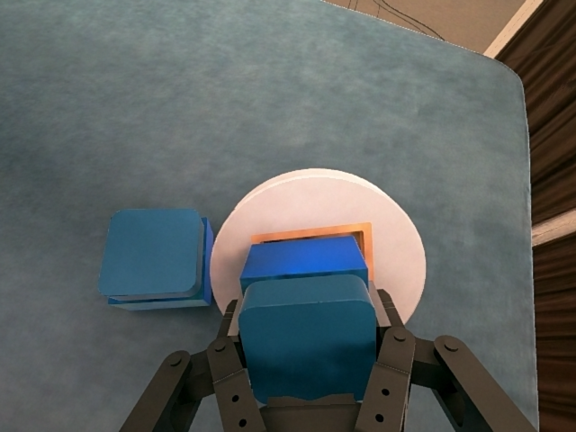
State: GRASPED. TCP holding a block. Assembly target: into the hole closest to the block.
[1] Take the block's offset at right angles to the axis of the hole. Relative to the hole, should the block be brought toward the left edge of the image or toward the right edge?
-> It should be brought toward the right edge.
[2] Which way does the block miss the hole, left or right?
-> left
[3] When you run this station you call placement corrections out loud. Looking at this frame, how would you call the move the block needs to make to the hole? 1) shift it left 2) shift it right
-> 2
